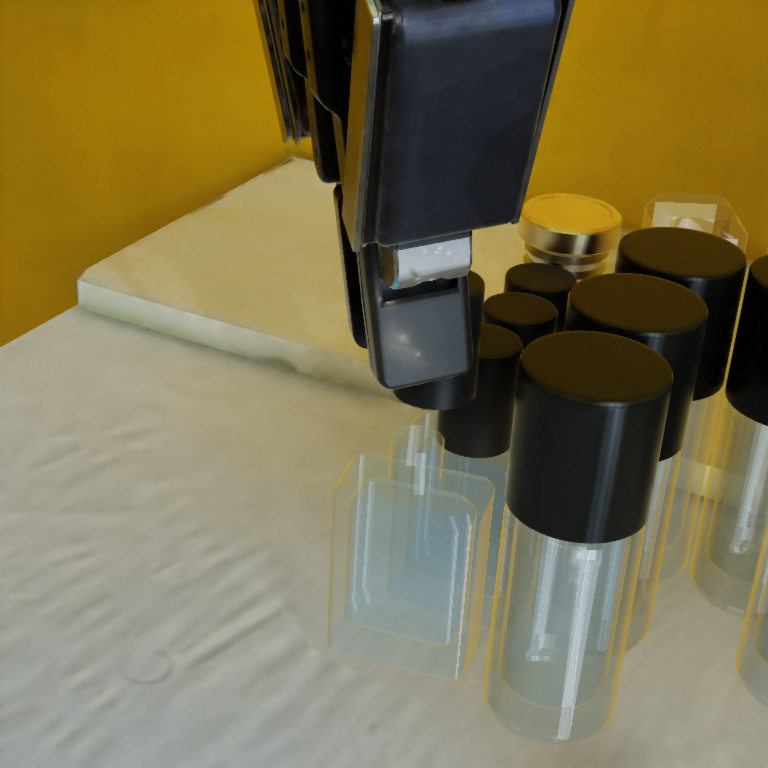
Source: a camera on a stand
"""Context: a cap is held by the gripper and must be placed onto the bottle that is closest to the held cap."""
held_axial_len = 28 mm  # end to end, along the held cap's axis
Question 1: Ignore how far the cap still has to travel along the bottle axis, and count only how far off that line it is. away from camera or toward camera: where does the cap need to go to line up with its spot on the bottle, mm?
toward camera, 1.9 mm

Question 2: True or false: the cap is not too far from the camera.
False

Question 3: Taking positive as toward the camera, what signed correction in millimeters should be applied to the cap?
+1.9 mm

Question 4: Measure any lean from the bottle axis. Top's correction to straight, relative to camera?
2° toward the camera.

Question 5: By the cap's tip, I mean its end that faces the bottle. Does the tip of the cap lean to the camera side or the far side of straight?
It leans to the camera side, by 2°.

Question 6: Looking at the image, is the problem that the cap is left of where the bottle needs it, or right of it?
It's right of it.
